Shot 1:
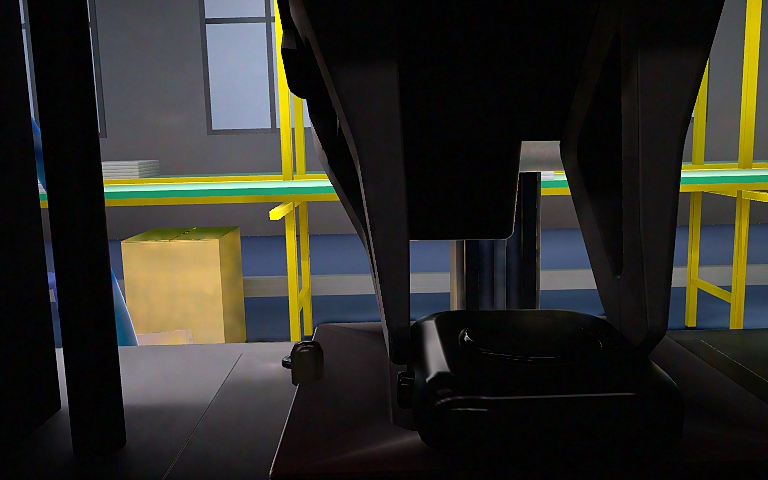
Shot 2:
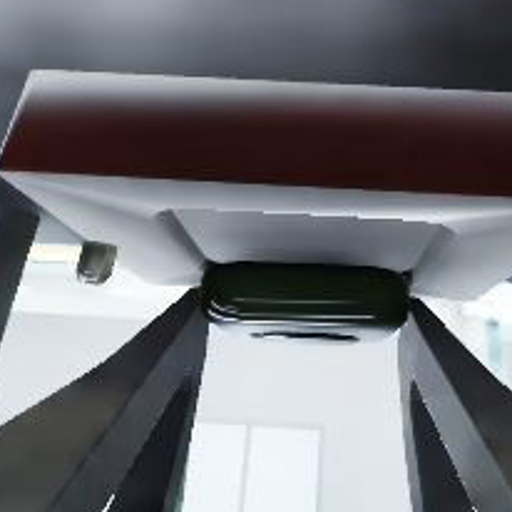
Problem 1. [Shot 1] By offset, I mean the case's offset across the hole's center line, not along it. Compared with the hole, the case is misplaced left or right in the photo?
Right
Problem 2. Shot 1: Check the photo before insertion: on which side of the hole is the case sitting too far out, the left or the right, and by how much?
The right, 3.4 mm
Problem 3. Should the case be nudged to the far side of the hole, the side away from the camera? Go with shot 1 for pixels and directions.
Yes
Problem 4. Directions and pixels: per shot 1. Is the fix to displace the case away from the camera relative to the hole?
Yes
